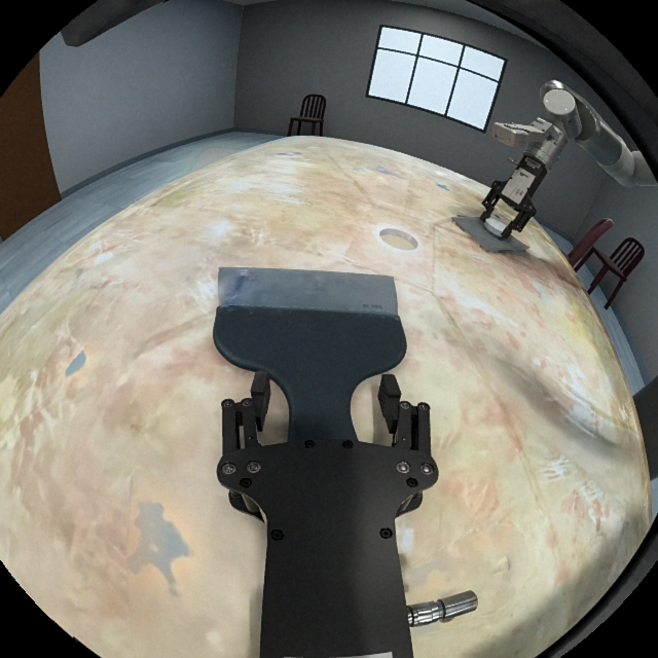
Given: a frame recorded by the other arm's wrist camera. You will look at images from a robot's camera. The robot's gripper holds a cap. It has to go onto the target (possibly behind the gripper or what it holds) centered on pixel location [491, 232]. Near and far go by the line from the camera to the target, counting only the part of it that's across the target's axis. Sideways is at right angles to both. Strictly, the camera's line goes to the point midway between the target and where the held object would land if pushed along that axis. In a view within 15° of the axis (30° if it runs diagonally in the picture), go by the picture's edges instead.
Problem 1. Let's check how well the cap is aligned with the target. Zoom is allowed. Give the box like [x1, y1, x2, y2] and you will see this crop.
[430, 170, 580, 320]
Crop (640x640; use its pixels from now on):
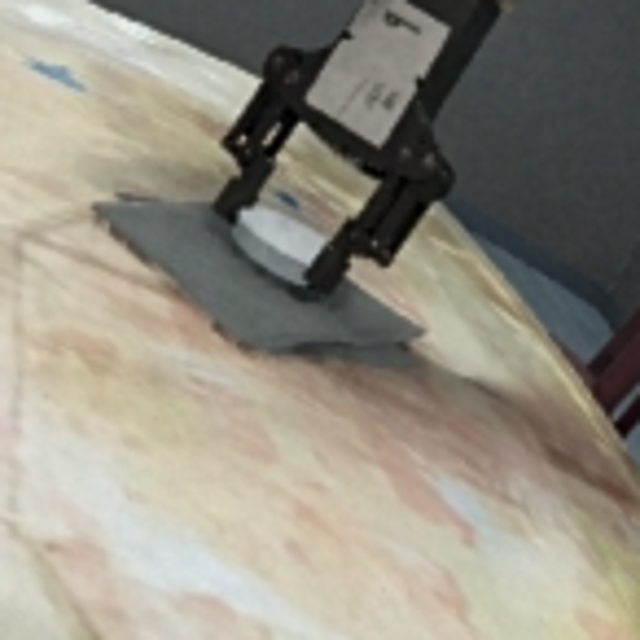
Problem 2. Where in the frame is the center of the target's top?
(264, 268)
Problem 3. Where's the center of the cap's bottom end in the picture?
(284, 257)
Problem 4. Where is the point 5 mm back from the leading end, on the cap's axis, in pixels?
(289, 247)
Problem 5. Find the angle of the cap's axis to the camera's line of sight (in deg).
71
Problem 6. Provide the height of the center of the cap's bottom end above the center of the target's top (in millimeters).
4.3
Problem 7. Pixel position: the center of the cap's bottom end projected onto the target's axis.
(269, 259)
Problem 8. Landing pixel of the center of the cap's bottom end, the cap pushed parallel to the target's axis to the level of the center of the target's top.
(280, 265)
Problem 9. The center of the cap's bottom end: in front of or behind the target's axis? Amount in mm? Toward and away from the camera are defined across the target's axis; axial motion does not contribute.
Hard to tell from this view: probably between 10.0 mm behind and 38.0 mm behind. A closer look or another angle would help.
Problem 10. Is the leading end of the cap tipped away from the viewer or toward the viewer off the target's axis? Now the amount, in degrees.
3° away
